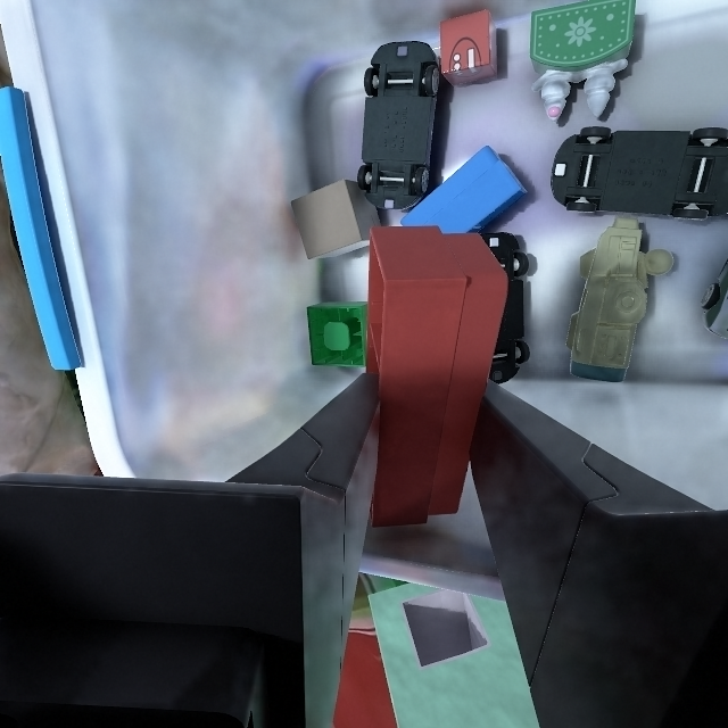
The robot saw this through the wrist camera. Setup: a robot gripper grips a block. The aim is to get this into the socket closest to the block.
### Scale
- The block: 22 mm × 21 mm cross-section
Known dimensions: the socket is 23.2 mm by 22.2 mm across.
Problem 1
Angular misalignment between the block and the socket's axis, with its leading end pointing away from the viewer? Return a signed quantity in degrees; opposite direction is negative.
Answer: 10
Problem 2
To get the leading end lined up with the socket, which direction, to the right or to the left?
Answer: right
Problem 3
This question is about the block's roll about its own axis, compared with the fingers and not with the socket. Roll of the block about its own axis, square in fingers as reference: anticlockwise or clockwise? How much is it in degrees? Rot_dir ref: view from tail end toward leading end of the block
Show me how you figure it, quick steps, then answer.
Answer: Across its leading end, its midline runs from (366, 491) to (446, 485)
Square in the fingers, that would run from (366, 486) to (447, 490)
So it's rolled about 8° anticlockwise
Answer: anticlockwise, 8 degrees
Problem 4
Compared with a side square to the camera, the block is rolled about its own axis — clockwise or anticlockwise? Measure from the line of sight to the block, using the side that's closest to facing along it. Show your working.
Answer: Across its leading end, its midline runs from (366, 491) to (446, 485)
Square to the camera, that would run from (367, 482) to (447, 494)
So it's rolled about 15° anticlockwise
Answer: anticlockwise
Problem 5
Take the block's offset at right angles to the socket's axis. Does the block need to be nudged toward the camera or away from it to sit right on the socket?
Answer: Away from it
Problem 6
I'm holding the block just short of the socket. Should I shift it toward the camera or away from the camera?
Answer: I should shift it away from the camera.
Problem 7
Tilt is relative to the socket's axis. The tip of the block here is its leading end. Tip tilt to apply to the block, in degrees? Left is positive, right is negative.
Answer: -11°
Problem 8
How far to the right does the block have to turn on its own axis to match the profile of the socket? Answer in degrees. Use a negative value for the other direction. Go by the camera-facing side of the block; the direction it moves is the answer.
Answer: 6
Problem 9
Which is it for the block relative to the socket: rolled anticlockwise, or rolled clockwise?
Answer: clockwise
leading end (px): (407, 488)
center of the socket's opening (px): (443, 623)
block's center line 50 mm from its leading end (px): (426, 327)
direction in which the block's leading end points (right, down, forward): [-0.02, 0.79, 0.61]
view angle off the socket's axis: 34 degrees
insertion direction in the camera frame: [0.19, 0.87, 0.46]
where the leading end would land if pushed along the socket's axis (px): (437, 644)
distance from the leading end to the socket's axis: 7.4 mm
